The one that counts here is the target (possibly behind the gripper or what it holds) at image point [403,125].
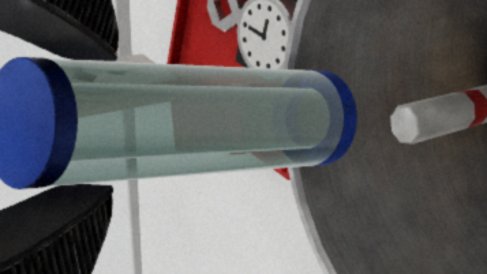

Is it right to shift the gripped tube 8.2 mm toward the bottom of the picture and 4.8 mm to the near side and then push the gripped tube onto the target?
No. Swing the gripped tube's back end 8 degrees toward the bottom of the picture and 6 degrees to the far side, pivoting on its leading end. Then make that move, and push it straight on.
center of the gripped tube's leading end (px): [321, 117]
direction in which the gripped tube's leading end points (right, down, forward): [0.60, 0.04, 0.80]
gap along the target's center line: 29.2 mm
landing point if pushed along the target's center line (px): [386, 102]
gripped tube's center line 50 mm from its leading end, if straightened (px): [180, 150]
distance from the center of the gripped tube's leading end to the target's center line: 9.5 mm
